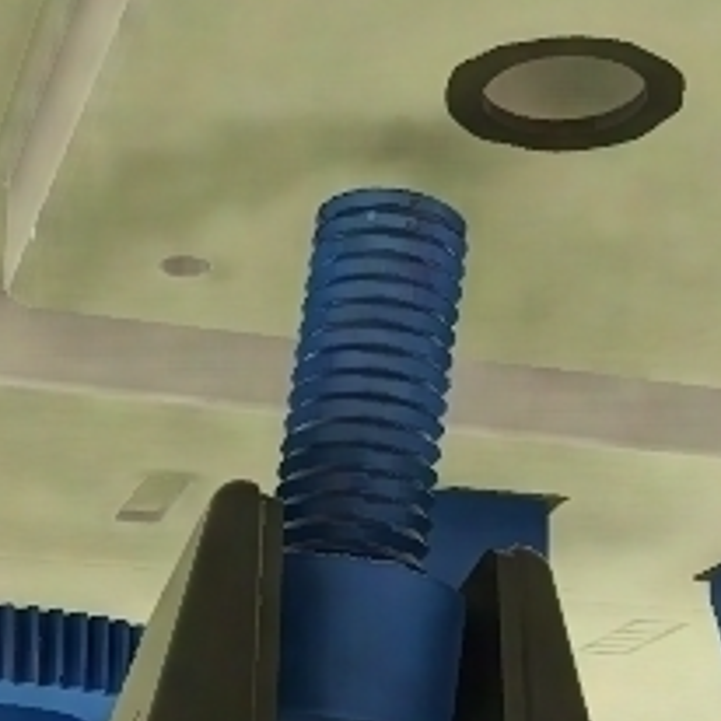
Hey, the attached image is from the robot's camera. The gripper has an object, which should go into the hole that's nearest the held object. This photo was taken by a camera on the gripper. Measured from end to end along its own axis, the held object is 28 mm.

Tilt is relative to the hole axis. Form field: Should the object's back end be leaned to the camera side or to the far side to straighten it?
The back end should be leaned 2° to the far side.
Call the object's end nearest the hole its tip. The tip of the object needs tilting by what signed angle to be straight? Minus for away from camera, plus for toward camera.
+2°
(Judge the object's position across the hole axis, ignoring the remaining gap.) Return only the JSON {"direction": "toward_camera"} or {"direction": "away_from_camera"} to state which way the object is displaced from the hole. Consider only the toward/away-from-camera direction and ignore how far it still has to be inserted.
{"direction": "away_from_camera"}
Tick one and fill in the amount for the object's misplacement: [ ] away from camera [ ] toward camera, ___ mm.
Away from camera, 2.0 mm
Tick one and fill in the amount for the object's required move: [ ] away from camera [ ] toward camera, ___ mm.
Toward camera, 2.0 mm
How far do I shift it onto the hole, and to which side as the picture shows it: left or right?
9.3 mm to the right
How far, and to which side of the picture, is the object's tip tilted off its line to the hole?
7° to the right
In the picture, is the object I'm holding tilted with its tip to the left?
No
